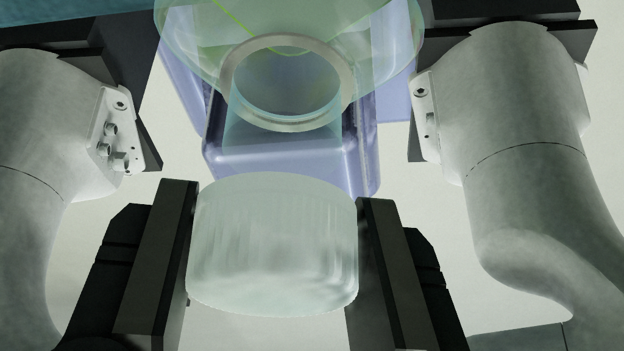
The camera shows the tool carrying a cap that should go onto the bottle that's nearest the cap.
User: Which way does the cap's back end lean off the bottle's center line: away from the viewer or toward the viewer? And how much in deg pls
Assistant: Away, 7 degrees
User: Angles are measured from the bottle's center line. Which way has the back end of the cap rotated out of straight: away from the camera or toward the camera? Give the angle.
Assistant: Away from the camera, 7°
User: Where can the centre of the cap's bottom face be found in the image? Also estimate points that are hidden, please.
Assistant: (276, 210)
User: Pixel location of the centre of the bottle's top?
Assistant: (286, 89)
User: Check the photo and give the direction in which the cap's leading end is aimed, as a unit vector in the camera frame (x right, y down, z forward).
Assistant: [0.02, -0.87, 0.49]
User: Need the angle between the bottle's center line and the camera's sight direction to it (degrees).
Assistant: 45 degrees
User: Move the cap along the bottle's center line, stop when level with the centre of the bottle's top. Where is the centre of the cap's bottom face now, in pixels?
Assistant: (285, 88)
